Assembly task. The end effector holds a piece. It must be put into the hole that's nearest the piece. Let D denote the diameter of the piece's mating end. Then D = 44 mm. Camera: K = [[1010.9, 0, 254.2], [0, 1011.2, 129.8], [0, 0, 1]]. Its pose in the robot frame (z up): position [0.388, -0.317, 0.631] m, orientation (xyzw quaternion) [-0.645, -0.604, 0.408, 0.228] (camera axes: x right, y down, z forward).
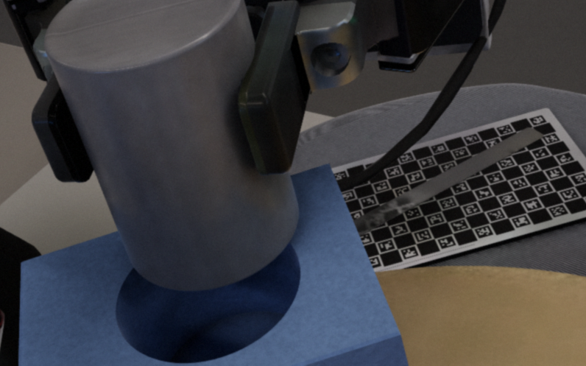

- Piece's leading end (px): (213, 227)
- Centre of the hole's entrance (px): (207, 287)
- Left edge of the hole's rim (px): (115, 323)
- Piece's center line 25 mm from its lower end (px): (186, 148)
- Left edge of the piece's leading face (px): (128, 259)
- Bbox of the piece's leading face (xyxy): [128, 171, 299, 293]
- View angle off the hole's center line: 48°
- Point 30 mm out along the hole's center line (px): (168, 189)
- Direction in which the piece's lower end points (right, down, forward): [0.23, 0.79, 0.57]
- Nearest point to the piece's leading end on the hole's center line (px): (204, 280)
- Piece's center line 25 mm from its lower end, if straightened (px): (183, 148)
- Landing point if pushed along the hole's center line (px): (215, 233)
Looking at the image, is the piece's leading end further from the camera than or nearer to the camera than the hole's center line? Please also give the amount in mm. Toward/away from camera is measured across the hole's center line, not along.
17 mm further
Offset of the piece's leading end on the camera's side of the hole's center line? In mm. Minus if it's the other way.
-17
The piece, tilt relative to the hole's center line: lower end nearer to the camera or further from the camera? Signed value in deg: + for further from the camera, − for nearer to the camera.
1
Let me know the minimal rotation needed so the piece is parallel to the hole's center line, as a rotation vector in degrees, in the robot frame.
[1, 0, 0]
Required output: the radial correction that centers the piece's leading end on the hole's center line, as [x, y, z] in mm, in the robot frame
[18.2, -0.2, 0.0]
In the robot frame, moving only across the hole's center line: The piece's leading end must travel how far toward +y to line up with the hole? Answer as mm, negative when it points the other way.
0
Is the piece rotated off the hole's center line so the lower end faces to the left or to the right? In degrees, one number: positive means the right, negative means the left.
-1
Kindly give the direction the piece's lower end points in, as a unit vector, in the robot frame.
[0.00, -0.02, -1.00]
